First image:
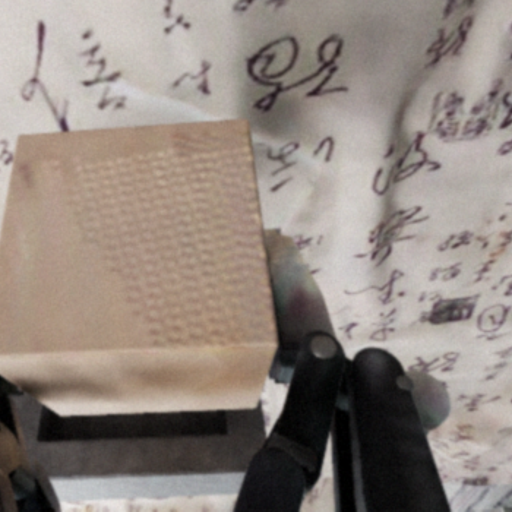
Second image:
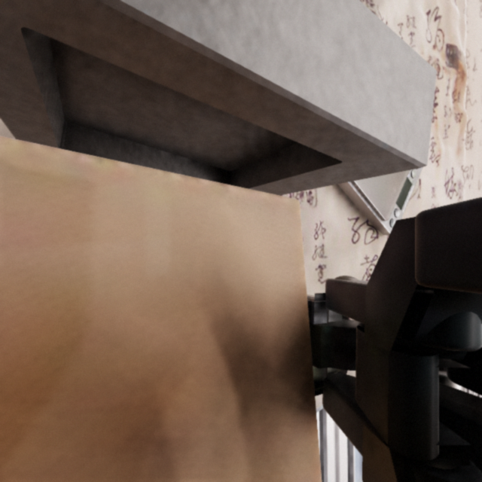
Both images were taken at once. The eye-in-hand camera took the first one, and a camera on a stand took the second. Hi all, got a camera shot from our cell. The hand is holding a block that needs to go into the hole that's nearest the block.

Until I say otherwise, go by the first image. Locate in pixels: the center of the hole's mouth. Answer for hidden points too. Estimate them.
(135, 352)
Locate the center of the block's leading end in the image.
(156, 319)
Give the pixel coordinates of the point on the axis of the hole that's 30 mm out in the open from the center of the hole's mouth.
(128, 303)
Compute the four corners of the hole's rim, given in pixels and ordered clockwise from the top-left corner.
(60, 287), (214, 281), (231, 434), (36, 442)
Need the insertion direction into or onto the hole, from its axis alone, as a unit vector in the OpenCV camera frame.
[0.02, 0.67, 0.75]
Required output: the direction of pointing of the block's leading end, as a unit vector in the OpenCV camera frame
[0.07, 0.49, 0.87]
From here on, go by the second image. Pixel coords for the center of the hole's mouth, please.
(180, 156)
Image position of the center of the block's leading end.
(139, 215)
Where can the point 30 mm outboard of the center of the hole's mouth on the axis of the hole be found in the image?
(165, 262)
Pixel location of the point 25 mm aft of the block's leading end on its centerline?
(134, 313)
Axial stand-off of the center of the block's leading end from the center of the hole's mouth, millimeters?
18.4 mm
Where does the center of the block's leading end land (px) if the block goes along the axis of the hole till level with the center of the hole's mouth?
(149, 148)
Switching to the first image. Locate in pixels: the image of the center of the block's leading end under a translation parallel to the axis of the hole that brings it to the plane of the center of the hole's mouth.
(159, 348)
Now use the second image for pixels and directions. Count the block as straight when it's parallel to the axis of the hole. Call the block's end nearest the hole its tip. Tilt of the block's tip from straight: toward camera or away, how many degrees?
Away, 11°
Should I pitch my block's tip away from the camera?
No.
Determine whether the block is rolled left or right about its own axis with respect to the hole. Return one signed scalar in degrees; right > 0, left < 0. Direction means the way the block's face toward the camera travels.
1
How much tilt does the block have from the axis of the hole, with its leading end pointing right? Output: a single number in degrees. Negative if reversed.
-6
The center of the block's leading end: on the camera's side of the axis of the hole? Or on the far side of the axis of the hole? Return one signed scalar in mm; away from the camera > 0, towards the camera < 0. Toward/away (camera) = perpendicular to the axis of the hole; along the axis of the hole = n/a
-0.4
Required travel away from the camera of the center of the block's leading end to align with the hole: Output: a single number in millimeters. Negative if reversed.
0.4
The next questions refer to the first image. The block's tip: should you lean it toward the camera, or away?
toward
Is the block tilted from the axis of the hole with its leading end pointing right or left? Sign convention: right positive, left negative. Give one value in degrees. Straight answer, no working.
5
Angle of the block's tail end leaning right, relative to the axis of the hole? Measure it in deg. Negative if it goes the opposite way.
-5
